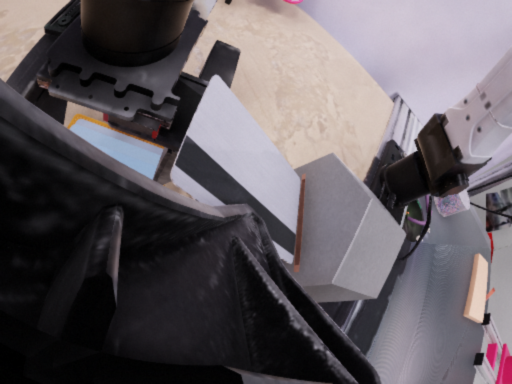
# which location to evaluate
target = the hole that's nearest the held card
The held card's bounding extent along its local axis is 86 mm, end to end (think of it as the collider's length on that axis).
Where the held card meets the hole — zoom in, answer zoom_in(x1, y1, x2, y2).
zoom_in(90, 84, 390, 384)
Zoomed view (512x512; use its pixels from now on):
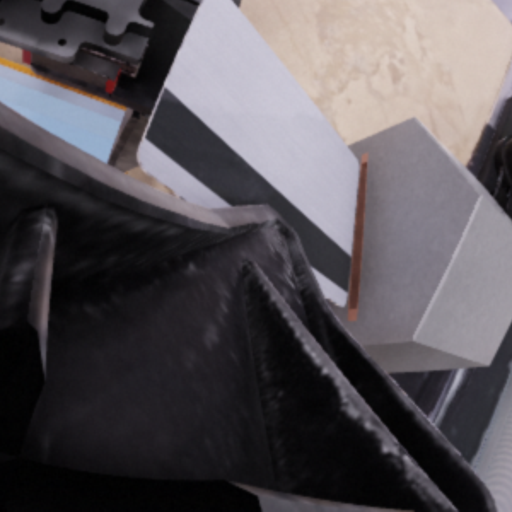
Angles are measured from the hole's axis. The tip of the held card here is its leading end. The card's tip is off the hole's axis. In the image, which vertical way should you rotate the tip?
Up
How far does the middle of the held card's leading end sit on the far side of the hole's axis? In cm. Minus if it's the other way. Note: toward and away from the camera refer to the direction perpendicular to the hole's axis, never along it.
-0.47
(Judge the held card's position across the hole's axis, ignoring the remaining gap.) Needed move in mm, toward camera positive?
-4.7 mm
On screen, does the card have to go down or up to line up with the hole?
Up
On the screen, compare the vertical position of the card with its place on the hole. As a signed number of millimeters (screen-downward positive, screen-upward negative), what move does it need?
-1.2 mm
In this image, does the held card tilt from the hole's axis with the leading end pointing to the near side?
No
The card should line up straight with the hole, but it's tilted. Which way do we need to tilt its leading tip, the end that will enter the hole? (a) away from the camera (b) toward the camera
b
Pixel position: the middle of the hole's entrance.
[359, 230]
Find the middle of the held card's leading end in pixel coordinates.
[352, 230]
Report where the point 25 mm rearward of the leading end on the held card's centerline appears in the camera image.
[317, 195]
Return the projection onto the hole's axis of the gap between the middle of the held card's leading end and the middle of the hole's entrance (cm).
0.71
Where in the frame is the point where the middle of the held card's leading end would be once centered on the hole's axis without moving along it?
[346, 223]
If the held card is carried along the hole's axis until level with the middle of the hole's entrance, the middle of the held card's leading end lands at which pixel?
[365, 238]
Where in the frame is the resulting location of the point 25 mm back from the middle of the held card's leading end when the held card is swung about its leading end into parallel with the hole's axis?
[300, 200]
